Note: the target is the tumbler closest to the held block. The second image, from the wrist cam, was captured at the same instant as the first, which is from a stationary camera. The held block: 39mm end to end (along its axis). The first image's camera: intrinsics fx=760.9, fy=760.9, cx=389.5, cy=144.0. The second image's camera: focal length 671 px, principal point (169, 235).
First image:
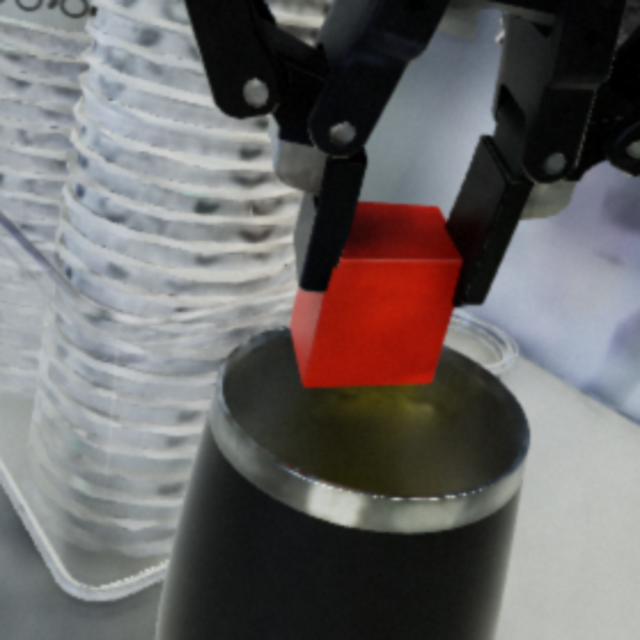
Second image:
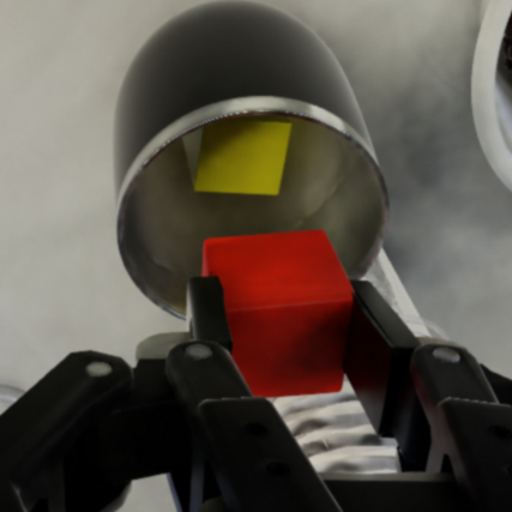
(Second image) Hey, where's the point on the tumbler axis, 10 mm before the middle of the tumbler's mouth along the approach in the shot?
(256, 253)
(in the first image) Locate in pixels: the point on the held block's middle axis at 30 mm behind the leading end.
(382, 251)
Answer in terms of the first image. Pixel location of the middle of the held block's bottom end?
(358, 354)
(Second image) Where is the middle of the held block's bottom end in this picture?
(259, 273)
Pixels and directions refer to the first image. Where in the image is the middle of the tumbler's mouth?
(374, 395)
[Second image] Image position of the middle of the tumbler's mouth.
(252, 233)
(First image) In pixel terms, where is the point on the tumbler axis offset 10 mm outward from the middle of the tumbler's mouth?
(382, 359)
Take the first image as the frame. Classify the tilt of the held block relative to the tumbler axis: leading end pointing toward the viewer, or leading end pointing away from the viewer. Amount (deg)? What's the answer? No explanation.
away, 3°
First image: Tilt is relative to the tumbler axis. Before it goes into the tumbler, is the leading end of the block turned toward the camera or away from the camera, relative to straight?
away
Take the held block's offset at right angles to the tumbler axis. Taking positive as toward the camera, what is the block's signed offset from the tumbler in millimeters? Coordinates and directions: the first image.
-10 mm
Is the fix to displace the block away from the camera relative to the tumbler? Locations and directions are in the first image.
No
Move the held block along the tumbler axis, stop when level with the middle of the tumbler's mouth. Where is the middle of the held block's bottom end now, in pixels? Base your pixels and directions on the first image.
(354, 370)
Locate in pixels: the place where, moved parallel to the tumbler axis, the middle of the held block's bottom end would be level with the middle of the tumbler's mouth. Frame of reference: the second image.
(257, 263)
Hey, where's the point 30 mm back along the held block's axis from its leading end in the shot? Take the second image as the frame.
(274, 341)
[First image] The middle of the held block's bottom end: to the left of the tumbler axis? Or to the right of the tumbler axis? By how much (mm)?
left, 6 mm
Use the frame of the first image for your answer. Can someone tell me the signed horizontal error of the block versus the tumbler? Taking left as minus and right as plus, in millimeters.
-6 mm
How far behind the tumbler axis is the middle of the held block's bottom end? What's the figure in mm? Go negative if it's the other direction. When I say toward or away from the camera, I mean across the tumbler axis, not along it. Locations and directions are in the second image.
12
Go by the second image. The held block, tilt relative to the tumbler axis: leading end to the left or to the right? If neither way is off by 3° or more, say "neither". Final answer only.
neither
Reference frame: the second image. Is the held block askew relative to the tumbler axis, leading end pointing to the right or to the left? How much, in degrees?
left, 1°
